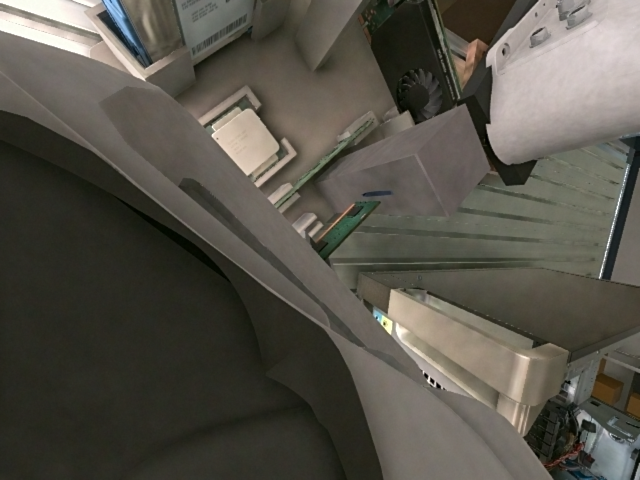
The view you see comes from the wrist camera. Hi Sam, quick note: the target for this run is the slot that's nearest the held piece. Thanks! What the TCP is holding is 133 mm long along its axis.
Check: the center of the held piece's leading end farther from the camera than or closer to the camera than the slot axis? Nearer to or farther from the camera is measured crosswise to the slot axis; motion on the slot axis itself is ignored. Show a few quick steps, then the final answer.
Leading end at (367, 201), slot at (375, 193)
Gap along the axis ≈ 4.8 mm
Pushed straight in, it lands at (371, 197)
Its miss has a component of 5.5 px farther from the camera
Scale that way ≈ 0.71 px/mm
Offset = 5.5 / 0.71 = 7.7 mm
=> Farther
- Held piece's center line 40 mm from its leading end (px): (329, 240)
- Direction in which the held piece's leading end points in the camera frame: [0.69, -0.70, 0.18]
